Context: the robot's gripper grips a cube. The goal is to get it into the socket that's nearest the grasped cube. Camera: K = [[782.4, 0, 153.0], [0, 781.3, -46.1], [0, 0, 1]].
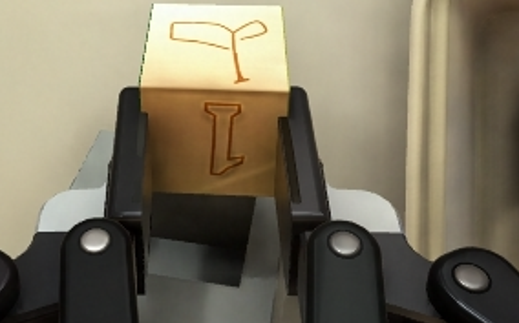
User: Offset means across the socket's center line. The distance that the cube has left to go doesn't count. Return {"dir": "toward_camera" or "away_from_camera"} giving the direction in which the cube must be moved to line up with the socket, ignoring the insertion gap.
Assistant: {"dir": "toward_camera"}

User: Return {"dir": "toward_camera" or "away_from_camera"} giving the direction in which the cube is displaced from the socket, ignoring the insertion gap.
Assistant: {"dir": "away_from_camera"}

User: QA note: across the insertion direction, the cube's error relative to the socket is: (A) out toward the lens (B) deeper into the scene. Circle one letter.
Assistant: B

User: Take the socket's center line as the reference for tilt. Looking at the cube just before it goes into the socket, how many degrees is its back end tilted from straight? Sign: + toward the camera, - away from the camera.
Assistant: +8°

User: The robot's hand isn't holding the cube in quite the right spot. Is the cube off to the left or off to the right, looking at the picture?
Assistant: It's off to the right.

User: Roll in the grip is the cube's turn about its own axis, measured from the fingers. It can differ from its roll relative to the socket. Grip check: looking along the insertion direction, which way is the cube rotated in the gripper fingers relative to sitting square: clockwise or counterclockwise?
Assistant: Clockwise

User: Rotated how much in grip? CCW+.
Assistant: -3°

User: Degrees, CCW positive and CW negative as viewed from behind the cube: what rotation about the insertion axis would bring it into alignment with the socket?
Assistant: -8°

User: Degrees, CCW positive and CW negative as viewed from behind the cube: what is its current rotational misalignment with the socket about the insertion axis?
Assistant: 8°

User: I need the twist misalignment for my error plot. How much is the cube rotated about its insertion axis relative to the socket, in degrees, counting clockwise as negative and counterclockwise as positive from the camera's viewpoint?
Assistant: 8°
